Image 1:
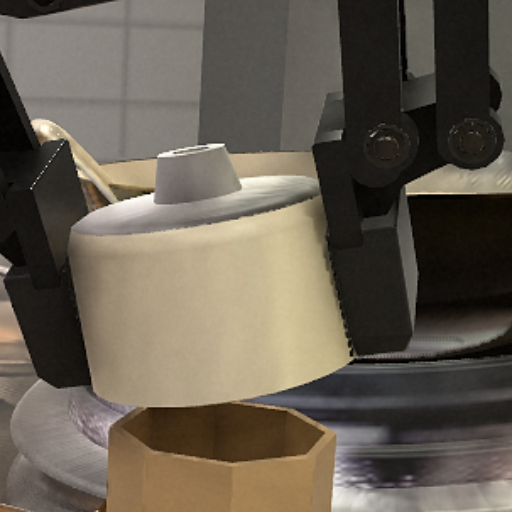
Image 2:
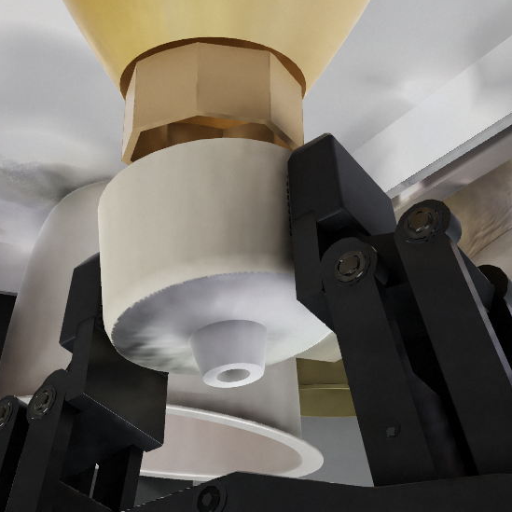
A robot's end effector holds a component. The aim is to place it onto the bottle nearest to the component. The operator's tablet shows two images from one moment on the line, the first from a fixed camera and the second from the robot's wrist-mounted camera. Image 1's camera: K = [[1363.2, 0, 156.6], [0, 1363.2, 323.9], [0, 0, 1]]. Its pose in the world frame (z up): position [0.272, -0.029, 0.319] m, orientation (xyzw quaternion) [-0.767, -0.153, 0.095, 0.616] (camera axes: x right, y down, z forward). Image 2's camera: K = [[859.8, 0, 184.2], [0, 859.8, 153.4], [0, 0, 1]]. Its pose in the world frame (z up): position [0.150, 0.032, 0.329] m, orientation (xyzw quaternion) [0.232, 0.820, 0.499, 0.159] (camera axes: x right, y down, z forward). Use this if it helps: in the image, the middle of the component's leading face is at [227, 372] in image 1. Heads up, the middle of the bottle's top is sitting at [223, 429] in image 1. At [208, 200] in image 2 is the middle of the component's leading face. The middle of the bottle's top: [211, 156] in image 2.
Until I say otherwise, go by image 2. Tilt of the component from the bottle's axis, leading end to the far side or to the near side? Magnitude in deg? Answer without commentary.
far side, 10°

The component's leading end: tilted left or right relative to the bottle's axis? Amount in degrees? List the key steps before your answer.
Leading end at [208, 200]
30 mm back along its center line: [230, 370]
If it were straight, that would be at [205, 381]
The difference has a component of 25.0 px right
At about 6.73 px/mm, that's 25.0 / 6.73 = 3.7 mm
Its tail end leans asin(3.7 / 30) = 7° that way, so its leading end points left
Answer: left, 7°

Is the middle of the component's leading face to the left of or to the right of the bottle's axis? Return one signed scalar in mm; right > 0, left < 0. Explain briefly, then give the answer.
Leading end at [208, 200], bottle at [211, 156]
Gap along the axis ≈ 8.3 mm
Pushed straight on, it lands at [209, 155]
Its miss has a component of 1.8 px left
Scale that way ≈ 5.84 px/mm
Offset = 1.8 / 5.84 = 0.3 mm
Answer: -0.3
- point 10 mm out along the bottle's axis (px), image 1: [227, 359]
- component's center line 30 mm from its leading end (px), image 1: [191, 156]
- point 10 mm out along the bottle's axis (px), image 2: [210, 209]
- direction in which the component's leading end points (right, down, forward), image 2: [-0.09, -0.80, 0.60]
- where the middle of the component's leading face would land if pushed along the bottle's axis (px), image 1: [224, 430]
